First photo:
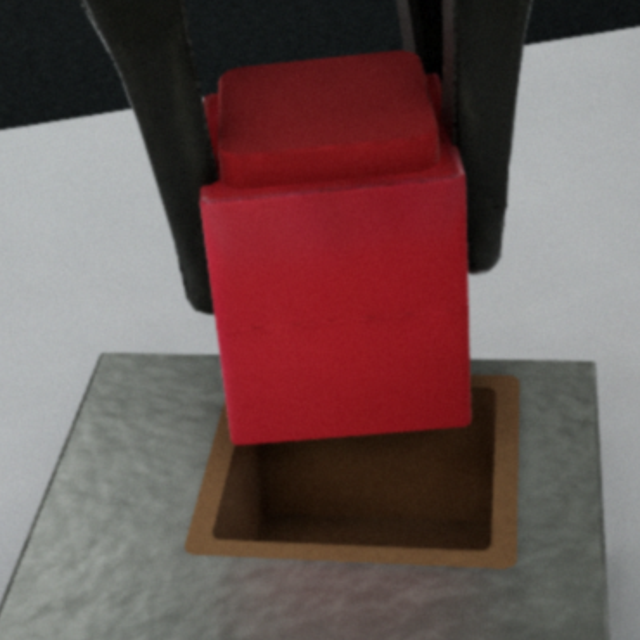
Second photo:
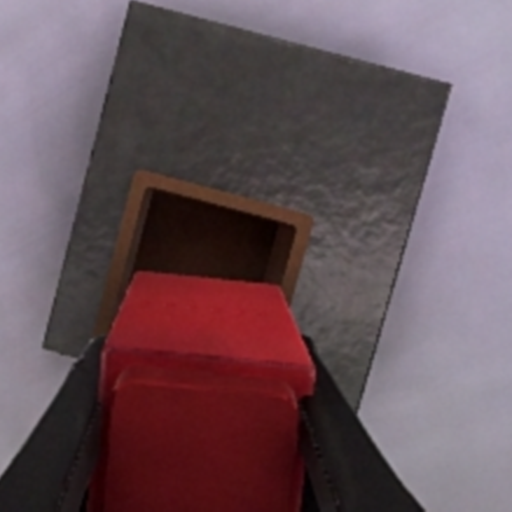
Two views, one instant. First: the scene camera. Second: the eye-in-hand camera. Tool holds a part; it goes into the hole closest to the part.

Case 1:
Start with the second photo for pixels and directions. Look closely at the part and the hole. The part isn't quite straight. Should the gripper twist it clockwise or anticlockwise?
clockwise

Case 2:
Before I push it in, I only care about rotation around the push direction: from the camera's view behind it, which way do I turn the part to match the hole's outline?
Clockwise

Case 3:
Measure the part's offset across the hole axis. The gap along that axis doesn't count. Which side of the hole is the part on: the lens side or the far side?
the far side

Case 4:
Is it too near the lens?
No

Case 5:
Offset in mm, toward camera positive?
-13.2 mm

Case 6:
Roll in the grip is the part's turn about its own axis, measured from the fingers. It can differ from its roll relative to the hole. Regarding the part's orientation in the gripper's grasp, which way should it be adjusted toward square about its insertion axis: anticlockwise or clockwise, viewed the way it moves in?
Anticlockwise
